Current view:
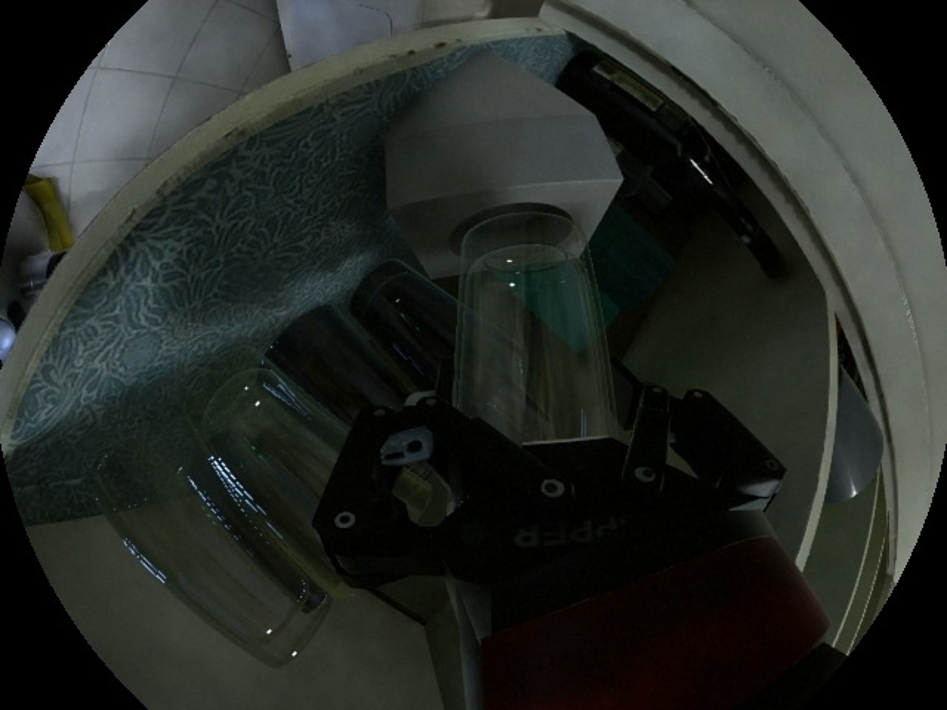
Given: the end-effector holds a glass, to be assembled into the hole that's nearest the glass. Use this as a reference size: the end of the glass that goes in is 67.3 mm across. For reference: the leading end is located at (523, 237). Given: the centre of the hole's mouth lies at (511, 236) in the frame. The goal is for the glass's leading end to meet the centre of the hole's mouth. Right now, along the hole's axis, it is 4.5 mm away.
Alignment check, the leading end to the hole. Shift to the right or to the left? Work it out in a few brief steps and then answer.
Leading end at (523, 237), hole at (511, 236)
Gap along the axis ≈ 4.5 mm
Pushed straight in, it lands at (521, 229)
Its miss has a component of 11.7 px to the right
Scale that way ≈ 1.89 px/mm
Offset = 11.7 / 1.89 = 6.2 mm
So: left

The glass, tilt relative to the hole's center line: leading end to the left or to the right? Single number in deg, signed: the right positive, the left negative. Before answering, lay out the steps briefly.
Leading end at (523, 237)
50 mm back along its center line: (530, 333)
If it were straight, that would be at (542, 331)
The difference has a component of 11.9 px to the left
At about 2.07 px/mm, that's 11.9 / 2.07 = 5.7 mm
Its tail end leans asin(5.7 / 50) = 7° that way, so its leading end points to the right
So: 7

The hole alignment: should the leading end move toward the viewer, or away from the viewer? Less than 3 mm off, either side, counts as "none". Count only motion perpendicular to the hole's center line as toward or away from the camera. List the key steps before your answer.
Leading end at (523, 237), hole at (511, 236)
Gap along the axis ≈ 4.5 mm
Pushed straight in, it lands at (521, 229)
Its miss has a component of 4.5 px toward the viewer
Scale that way ≈ 0.82 px/mm
Offset = 4.5 / 0.82 = 5.5 mm
So: away

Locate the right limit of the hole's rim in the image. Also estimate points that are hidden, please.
(573, 225)

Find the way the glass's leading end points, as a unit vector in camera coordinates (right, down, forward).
[-0.04, -1.00, 0.07]

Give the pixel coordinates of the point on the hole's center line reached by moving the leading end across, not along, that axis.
(512, 243)

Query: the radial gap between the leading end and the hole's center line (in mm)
8.3 mm
